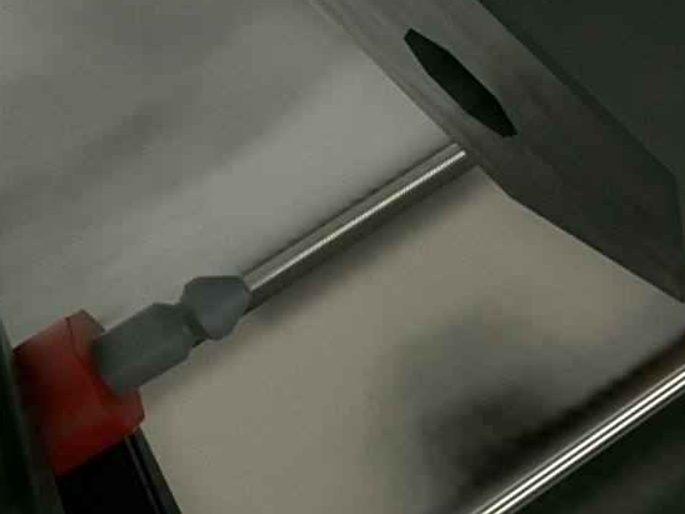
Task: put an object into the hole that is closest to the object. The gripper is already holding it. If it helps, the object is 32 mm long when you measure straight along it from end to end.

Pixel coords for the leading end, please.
(246, 285)

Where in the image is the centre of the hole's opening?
(458, 84)

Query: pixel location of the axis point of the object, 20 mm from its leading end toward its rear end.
(64, 393)

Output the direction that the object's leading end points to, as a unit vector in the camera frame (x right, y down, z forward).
[0.84, -0.53, -0.14]

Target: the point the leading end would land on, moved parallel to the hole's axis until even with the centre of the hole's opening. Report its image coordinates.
(451, 89)

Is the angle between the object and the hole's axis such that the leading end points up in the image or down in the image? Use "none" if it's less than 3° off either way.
down

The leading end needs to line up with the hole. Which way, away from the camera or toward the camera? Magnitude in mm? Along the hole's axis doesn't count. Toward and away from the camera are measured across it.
toward, 3.8 mm

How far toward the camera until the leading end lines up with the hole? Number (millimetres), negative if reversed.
3.8

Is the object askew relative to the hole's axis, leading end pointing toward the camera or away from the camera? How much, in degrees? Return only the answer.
toward, 6°
